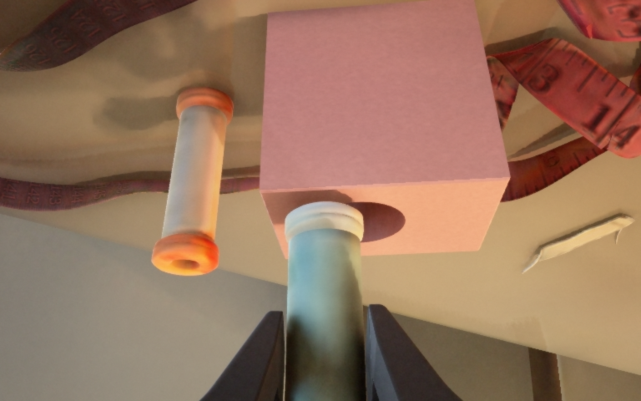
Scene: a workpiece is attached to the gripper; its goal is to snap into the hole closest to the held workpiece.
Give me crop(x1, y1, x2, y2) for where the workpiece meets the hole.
crop(100, 11, 490, 401)
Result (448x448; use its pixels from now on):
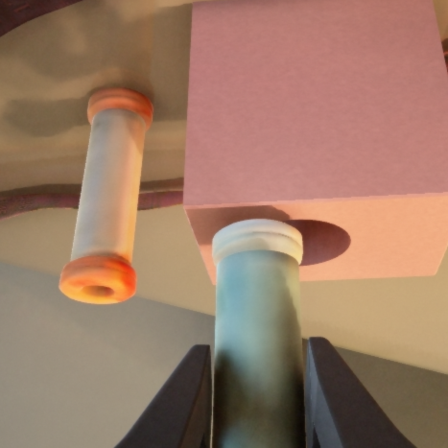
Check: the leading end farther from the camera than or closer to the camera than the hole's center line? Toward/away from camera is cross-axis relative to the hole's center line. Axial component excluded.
Closer
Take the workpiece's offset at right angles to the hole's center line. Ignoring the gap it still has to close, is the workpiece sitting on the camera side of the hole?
Yes
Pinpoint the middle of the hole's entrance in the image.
[296, 244]
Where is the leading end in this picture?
[257, 237]
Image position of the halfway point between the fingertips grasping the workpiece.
[258, 368]
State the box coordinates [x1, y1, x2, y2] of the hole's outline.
[243, 219, 351, 266]
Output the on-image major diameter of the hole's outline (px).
107
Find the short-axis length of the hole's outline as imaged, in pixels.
47
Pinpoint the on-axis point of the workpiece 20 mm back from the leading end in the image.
[257, 332]
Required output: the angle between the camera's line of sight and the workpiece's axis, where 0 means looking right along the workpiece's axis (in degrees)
64
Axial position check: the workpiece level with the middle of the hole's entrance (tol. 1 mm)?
No
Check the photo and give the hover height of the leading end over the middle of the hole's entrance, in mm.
2.8
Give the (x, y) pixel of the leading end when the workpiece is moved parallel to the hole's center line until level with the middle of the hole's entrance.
[257, 224]
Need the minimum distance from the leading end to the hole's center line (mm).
12.8
